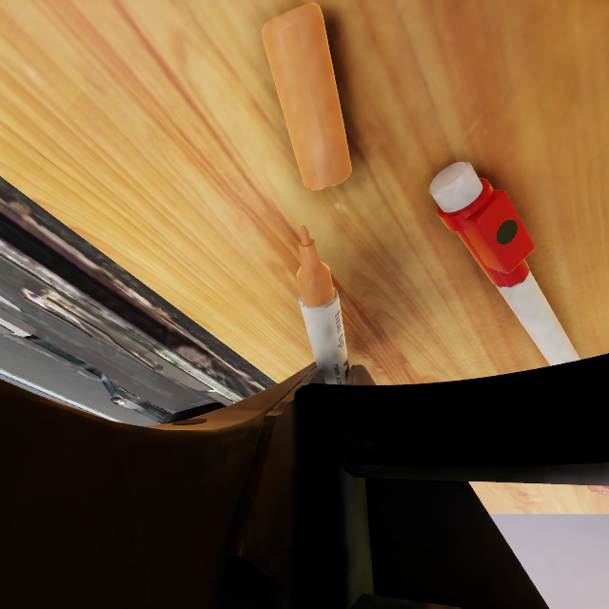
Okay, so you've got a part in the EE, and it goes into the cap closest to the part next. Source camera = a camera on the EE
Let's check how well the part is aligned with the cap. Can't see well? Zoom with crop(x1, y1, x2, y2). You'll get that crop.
crop(200, 130, 380, 310)
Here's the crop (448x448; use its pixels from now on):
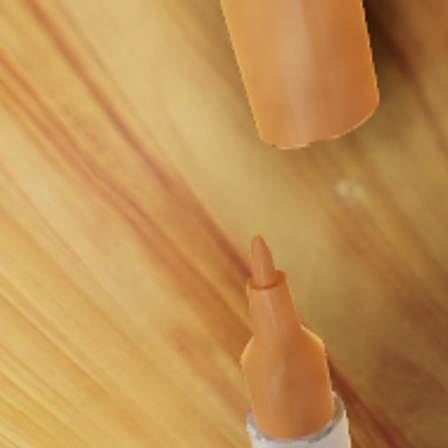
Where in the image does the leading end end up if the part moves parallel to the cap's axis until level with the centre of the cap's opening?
(237, 177)
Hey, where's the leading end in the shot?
(257, 237)
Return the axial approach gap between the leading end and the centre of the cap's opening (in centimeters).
0.7
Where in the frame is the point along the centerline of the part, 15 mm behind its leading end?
(282, 353)
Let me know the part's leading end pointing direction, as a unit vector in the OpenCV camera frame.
[-0.19, -0.74, -0.65]
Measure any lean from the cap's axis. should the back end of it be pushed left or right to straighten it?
right
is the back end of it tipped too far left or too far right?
left
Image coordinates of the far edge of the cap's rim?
(312, 106)
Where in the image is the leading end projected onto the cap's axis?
(333, 182)
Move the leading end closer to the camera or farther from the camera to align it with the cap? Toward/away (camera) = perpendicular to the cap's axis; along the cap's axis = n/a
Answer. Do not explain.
Farther
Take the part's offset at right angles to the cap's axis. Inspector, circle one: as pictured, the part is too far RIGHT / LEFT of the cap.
Left
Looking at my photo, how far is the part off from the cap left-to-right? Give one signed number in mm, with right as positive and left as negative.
-9 mm
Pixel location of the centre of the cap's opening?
(319, 122)
